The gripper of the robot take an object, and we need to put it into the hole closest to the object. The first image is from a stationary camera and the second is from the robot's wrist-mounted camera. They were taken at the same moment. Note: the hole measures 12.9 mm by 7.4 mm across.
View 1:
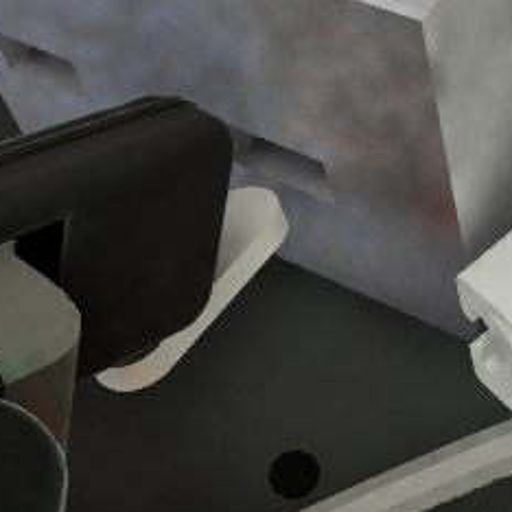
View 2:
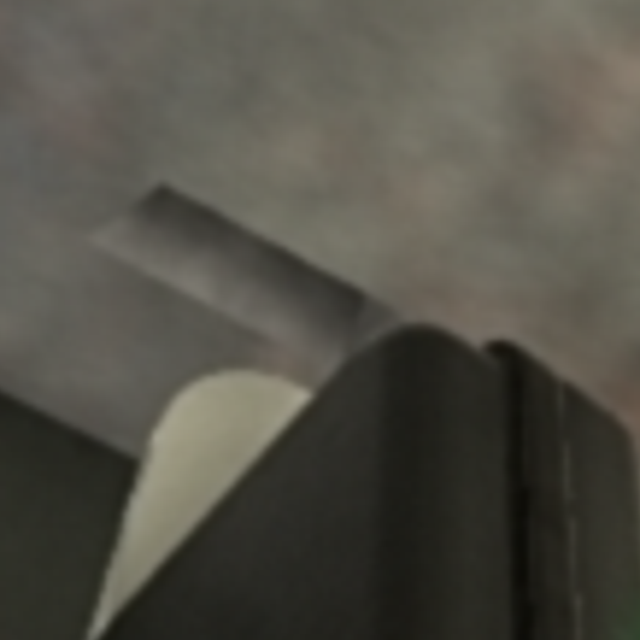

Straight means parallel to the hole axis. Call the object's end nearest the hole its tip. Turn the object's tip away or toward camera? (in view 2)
toward
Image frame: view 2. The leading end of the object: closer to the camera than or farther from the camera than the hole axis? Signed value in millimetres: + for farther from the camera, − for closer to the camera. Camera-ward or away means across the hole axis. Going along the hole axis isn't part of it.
0.0
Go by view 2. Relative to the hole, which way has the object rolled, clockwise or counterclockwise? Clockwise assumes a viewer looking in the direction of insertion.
counterclockwise
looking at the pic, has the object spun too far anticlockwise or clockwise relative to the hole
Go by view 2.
anticlockwise
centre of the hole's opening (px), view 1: [277, 162]
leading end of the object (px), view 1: [267, 199]
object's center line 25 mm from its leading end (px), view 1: [107, 373]
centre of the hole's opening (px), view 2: [256, 283]
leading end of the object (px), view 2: [272, 398]
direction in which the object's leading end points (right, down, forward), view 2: [0.19, -0.78, 0.60]
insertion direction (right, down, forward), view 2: [0.26, -0.84, 0.47]
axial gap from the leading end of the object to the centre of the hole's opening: 4.7 mm
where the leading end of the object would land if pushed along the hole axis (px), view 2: [304, 299]
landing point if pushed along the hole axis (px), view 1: [291, 164]
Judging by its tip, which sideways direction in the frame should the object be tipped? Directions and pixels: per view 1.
Left
